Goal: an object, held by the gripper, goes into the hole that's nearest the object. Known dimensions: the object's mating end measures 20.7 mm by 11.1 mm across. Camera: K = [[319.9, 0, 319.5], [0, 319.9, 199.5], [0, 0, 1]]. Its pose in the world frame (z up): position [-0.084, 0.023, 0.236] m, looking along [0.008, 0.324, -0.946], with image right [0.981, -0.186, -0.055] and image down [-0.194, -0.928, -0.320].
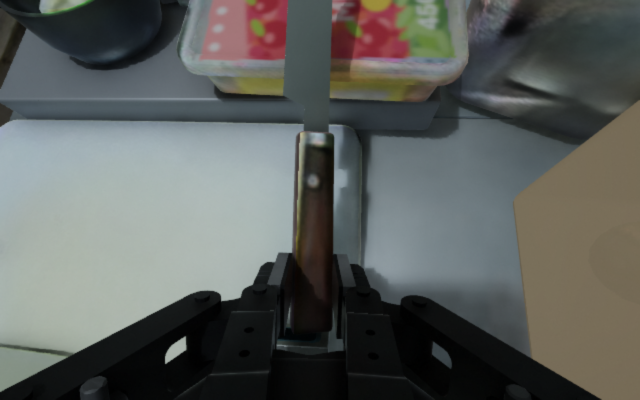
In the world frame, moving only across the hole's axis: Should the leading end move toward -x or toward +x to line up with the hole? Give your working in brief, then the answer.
Move to the right ≈ -8.0 mm, along [0.98, -0.19, -0.10]
Move away from the viewer ≈ 0.0 mm, along [-0.02, 0.40, -0.92]
x: -8.0 × 0.98 + 0.0 × -0.02 = -7.8 mm
=> -x

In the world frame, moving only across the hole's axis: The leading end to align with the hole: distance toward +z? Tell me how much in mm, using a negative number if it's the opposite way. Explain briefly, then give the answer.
Move to the right ≈ -8.0 mm, along [0.98, -0.19, -0.10]
Move away from the viewer ≈ 0.0 mm, along [-0.02, 0.40, -0.92]
z: -8.0 × -0.1 + 0.0 × -0.92 = 0.8 mm
=> 0.8

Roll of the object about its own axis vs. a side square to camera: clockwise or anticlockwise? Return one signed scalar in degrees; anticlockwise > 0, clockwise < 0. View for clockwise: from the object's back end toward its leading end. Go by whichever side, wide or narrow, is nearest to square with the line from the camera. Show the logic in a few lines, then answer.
Across its leading end, its midline runs from (291, 331) to (330, 328)
Square to the camera, that would run from (291, 329) to (330, 330)
So it's rolled about 13° anticlockwise
=> 13

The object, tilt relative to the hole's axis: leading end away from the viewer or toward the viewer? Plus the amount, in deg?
1° away

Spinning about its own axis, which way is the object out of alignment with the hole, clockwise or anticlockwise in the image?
It's out anticlockwise.

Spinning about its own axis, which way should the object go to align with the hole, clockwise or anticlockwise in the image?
It should go clockwise.

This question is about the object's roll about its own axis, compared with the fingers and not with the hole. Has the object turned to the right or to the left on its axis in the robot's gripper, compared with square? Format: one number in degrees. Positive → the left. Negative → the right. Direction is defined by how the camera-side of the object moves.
-13

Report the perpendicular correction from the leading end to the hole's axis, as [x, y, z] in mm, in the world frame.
[-7.9, 1.5, 0.9]

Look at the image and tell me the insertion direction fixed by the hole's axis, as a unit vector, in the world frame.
[-0.21, -0.90, -0.38]

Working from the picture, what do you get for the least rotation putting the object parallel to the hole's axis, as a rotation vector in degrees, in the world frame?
[-1, 0, 0]

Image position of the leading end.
(311, 330)

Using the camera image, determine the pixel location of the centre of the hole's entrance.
(294, 334)

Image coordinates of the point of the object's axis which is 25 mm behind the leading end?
(312, 281)

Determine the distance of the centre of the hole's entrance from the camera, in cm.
17.4 cm

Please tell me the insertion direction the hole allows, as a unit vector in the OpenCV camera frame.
[-0.02, 1.00, 0.07]

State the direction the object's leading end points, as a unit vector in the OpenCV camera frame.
[-0.02, 1.00, 0.09]

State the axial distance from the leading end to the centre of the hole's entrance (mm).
2.1

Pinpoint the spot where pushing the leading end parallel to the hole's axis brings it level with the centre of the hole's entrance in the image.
(310, 334)

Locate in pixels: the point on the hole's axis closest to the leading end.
(294, 330)
